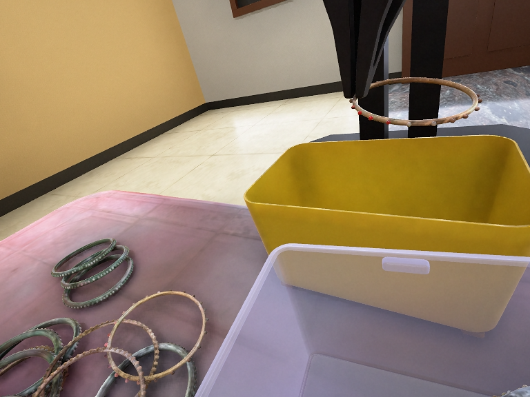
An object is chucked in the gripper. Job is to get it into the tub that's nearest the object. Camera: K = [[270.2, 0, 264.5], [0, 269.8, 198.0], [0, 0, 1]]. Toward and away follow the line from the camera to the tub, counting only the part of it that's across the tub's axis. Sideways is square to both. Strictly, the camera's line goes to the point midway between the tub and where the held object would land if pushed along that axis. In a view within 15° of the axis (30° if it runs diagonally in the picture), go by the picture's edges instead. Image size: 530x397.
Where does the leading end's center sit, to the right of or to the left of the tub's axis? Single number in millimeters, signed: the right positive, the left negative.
18.4

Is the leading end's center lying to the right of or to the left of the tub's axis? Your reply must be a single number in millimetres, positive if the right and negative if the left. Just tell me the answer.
18.4

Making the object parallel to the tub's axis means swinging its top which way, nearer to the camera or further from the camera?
further

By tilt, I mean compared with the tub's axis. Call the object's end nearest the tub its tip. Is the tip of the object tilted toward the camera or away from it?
away

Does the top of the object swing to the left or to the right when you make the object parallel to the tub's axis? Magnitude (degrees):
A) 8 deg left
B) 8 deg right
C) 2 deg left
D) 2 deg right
A

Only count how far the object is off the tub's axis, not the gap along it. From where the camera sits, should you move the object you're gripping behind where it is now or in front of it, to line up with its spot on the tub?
In front
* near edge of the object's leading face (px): (411, 128)
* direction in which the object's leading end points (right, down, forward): [0.14, 0.75, 0.64]
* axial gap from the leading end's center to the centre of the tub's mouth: 29.2 mm
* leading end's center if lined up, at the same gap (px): (368, 115)
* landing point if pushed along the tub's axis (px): (408, 154)
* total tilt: 11 deg
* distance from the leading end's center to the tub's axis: 24.2 mm
